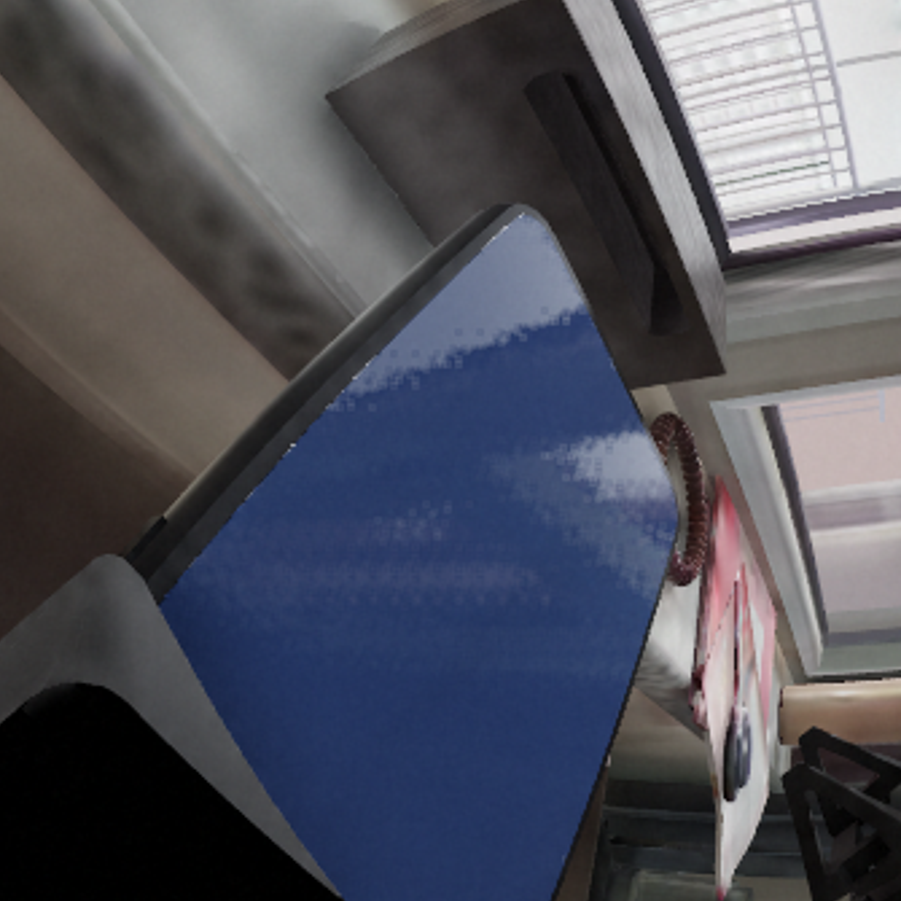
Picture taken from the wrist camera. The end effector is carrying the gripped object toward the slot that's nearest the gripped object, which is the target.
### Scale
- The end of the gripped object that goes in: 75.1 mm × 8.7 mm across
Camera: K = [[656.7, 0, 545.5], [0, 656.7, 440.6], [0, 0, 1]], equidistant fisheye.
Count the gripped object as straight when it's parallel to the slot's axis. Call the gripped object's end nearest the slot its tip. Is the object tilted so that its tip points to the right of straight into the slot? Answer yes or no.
yes
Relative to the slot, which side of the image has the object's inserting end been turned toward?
Right
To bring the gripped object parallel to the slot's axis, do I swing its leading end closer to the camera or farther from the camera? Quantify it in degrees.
13° closer
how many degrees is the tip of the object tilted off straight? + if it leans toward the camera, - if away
-13°
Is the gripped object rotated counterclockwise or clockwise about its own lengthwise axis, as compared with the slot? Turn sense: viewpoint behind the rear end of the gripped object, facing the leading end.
Counterclockwise
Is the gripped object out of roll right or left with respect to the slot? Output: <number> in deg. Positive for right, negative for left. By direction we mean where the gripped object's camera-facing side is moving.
-6
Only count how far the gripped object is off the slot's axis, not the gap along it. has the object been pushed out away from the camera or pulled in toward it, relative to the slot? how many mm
pushed out away from the camera, 3.5 mm
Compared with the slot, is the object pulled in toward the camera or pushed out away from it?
Pushed out
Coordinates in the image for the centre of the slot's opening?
[618, 220]
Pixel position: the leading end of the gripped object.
[602, 370]
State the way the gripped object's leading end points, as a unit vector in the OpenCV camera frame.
[0.34, -0.62, 0.70]
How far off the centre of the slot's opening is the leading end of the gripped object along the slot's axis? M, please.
0.0425 m
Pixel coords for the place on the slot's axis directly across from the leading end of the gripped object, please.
[598, 357]
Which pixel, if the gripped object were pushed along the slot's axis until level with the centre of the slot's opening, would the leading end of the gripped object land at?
[622, 232]
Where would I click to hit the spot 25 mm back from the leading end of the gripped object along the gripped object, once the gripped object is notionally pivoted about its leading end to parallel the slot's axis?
[585, 485]
